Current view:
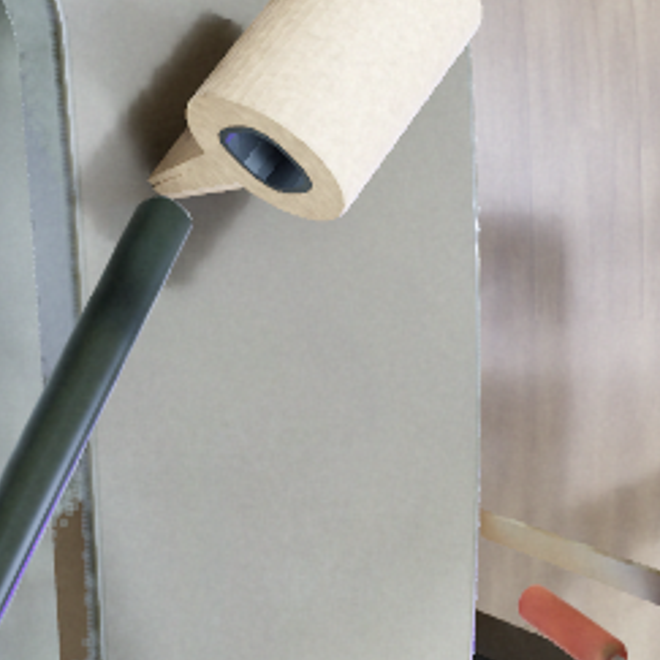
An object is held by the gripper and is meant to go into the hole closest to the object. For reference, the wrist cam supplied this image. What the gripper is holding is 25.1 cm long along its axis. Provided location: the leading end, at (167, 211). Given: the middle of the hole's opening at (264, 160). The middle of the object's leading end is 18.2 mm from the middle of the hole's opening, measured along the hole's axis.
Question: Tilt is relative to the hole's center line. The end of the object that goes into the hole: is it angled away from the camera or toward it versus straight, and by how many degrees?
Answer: Away from the camera, 20°

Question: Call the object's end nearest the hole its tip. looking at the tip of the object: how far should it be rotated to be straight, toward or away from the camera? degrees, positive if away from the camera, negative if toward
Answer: -20°

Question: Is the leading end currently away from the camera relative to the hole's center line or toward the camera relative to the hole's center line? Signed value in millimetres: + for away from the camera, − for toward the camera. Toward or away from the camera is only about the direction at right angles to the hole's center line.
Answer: -5.4

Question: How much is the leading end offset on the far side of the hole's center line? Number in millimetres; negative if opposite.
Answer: -5.4

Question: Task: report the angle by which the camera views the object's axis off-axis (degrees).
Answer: 51 deg

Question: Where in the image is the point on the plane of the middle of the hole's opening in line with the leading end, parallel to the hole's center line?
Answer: (234, 121)
